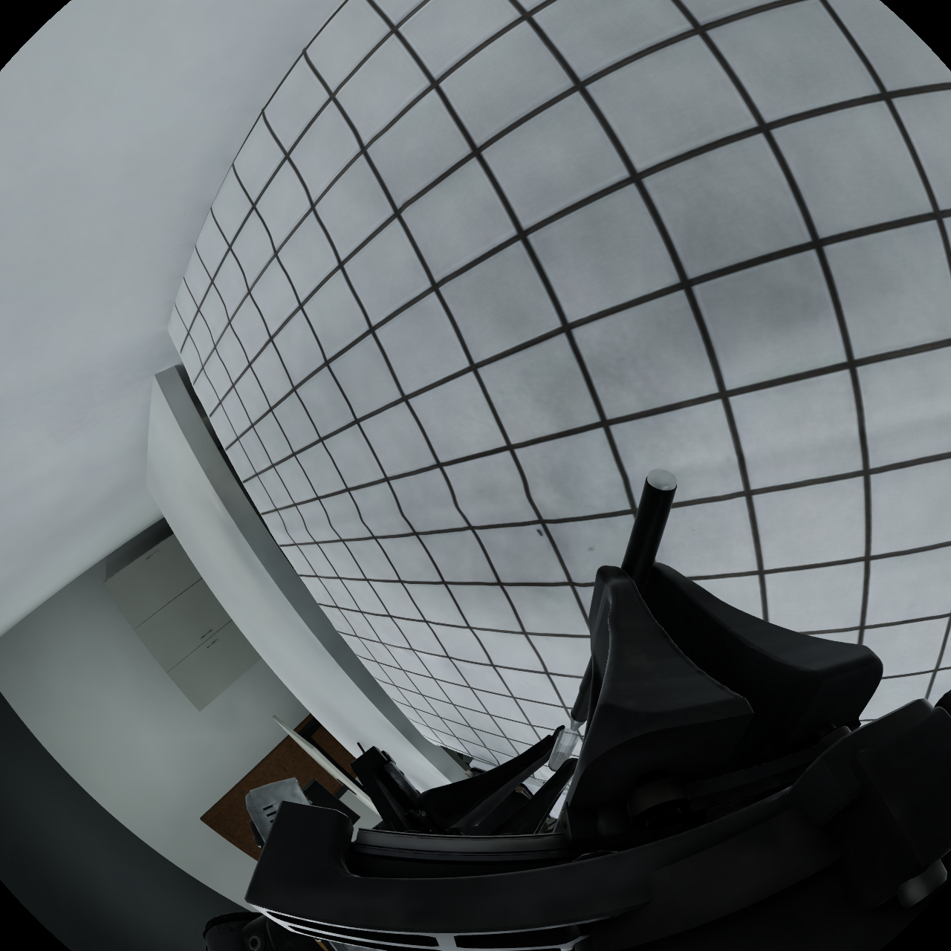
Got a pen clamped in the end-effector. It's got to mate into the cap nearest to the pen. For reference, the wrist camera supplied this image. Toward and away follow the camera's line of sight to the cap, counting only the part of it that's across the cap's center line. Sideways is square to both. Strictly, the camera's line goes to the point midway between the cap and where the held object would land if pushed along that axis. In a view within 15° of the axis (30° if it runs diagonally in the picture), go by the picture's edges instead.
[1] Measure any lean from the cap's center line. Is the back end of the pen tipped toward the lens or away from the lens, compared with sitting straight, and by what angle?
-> Away from the lens, 2°
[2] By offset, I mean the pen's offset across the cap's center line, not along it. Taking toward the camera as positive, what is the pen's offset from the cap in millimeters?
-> -3 mm
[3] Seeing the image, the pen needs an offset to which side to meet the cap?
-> The left
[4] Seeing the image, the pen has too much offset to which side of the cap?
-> The right
